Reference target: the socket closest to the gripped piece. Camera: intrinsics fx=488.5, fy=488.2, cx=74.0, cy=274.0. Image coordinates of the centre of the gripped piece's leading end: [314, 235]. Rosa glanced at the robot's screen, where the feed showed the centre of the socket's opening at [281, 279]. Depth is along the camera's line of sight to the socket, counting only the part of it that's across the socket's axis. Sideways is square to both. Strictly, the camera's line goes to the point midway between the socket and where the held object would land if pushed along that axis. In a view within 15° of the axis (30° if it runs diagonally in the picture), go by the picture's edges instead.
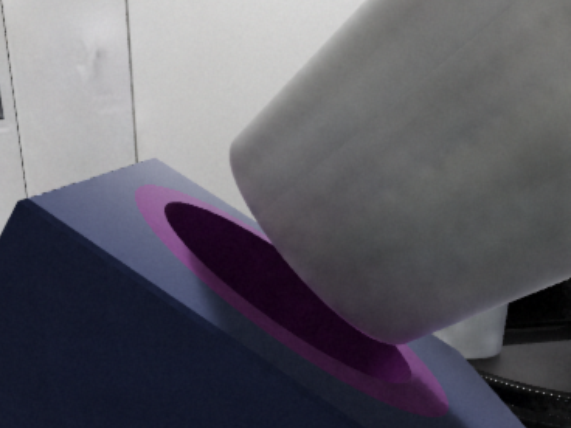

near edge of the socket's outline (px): [257, 308]
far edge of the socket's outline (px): [296, 260]
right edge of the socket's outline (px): [410, 371]
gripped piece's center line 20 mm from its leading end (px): [457, 137]
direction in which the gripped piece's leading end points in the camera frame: [-0.58, 0.55, 0.60]
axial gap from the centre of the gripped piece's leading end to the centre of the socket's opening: 8.0 mm
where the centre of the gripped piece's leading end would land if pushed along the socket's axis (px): [279, 277]
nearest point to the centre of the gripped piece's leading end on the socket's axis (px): [316, 237]

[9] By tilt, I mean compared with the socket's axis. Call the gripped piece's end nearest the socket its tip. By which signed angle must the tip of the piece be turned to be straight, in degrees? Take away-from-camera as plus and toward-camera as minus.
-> -8°

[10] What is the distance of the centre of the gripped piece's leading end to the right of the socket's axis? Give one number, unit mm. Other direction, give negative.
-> -0.4
